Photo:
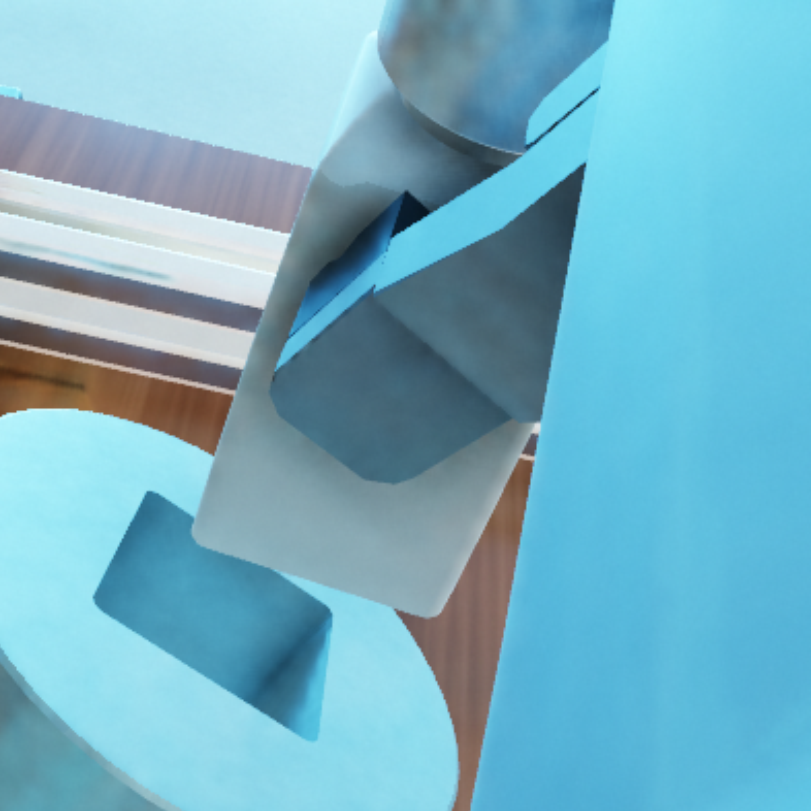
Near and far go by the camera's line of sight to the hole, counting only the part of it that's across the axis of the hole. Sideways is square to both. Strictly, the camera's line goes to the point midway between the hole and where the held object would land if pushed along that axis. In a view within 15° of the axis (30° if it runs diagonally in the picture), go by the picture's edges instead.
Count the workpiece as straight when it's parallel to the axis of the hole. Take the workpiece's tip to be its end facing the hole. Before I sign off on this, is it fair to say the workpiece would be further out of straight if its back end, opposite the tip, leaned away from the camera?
No
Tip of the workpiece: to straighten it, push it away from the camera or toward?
Toward
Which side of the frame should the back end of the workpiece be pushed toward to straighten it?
Right
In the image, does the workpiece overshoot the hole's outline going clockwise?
No.
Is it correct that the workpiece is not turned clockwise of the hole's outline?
Yes
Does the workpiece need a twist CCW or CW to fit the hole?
It needs a 2.6° twist CW.
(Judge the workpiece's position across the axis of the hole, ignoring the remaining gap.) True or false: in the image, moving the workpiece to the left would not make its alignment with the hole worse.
True
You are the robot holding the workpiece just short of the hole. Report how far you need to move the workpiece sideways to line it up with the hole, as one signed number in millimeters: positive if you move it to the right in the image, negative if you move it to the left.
-2 mm
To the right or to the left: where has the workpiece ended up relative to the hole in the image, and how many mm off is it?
To the right, 2 mm
